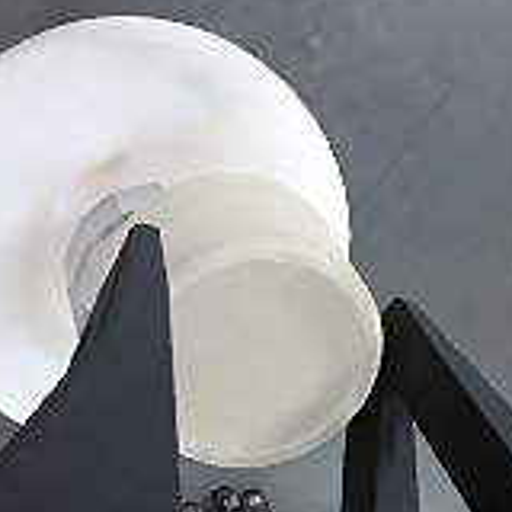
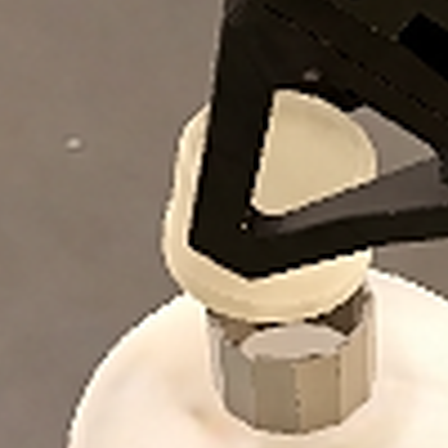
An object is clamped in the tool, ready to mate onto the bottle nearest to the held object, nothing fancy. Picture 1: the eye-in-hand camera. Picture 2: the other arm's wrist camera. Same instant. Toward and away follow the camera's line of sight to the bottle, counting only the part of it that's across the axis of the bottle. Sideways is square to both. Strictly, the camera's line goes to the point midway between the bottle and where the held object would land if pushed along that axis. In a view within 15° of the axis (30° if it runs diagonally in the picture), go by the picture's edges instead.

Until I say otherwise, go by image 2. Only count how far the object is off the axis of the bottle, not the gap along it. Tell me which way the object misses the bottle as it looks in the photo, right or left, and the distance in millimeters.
Left, 3.6 millimeters

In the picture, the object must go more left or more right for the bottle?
More right

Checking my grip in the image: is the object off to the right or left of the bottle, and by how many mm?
Left, 3.6 mm

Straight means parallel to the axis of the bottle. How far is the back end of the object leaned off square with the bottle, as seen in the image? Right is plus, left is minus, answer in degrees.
8.3°

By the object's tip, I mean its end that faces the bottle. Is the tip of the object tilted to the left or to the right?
The tip is tilted to the left.

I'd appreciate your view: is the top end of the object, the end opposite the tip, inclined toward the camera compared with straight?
Yes

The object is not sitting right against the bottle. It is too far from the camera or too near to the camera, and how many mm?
Too far from the camera, by 8.5 mm.

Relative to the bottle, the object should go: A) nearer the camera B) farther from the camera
A
